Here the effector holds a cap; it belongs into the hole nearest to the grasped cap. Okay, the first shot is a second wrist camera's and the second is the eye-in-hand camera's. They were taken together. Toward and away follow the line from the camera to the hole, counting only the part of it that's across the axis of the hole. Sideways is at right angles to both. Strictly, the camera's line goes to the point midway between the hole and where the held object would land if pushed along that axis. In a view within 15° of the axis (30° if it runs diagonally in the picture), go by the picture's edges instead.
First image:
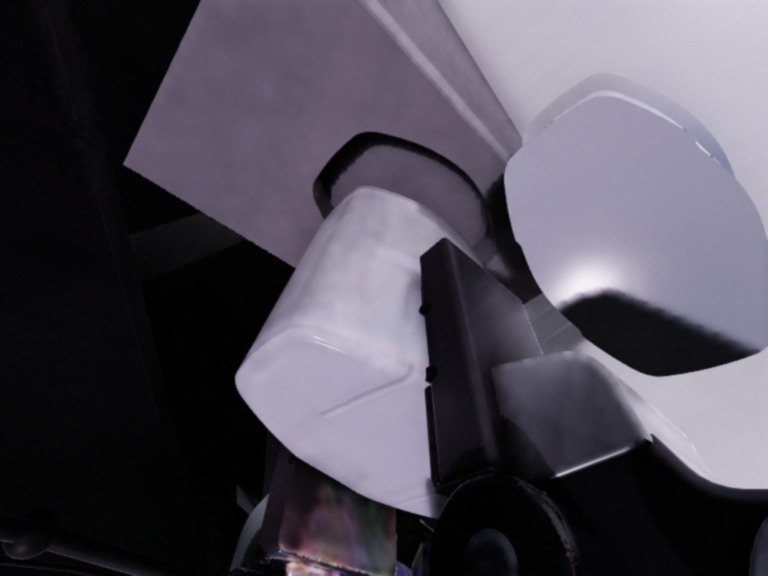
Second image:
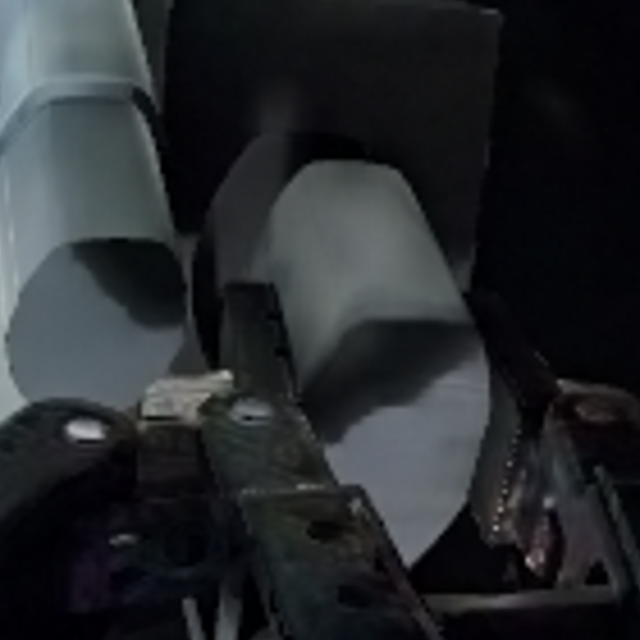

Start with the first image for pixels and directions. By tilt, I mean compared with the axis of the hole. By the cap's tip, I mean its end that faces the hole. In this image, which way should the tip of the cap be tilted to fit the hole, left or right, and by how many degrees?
Left, 9 degrees
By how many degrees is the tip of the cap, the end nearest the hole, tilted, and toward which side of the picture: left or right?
9° to the right
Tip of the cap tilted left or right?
Right
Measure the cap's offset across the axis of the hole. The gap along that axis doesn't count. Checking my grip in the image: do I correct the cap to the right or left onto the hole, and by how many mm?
Right, 2 mm
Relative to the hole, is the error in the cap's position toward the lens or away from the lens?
Away from the lens
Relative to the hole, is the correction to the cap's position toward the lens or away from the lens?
Toward the lens
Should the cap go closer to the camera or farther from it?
Closer
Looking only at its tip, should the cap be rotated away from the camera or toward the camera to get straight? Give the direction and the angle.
Toward the camera, 9°
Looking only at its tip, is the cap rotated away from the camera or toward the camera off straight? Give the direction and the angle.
Away from the camera, 9°
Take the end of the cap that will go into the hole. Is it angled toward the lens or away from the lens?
Away from the lens
